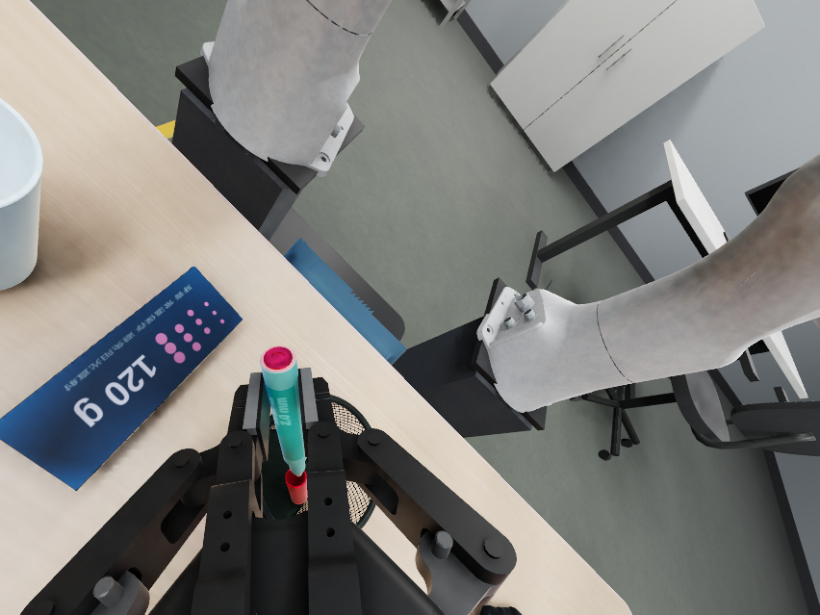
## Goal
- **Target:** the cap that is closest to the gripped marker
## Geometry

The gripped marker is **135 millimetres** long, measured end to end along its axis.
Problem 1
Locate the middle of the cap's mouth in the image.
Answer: (295, 476)
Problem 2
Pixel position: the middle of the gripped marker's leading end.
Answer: (299, 474)
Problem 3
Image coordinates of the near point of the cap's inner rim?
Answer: (297, 485)
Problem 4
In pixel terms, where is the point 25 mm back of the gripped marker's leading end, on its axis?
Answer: (296, 460)
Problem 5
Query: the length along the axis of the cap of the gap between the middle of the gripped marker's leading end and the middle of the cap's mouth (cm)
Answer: 0.68
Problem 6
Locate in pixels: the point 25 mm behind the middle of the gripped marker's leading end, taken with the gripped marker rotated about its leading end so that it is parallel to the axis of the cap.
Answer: (296, 460)
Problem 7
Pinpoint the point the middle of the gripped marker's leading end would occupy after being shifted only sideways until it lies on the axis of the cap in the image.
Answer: (295, 473)
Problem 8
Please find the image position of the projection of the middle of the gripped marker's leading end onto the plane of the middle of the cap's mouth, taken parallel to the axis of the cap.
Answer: (299, 478)
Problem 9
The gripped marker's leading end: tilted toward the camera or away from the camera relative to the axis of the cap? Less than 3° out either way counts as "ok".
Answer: ok
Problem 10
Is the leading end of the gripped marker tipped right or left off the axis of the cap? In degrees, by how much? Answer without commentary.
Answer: 1° right
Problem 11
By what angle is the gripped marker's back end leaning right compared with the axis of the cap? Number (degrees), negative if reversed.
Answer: -1
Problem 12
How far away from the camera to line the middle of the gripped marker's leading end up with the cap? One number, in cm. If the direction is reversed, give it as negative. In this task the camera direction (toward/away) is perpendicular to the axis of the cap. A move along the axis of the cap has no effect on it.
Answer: 0.16
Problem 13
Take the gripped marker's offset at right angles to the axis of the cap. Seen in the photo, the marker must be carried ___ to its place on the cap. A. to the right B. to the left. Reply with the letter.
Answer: B
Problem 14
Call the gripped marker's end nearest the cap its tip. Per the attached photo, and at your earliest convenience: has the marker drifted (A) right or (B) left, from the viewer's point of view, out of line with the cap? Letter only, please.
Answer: A
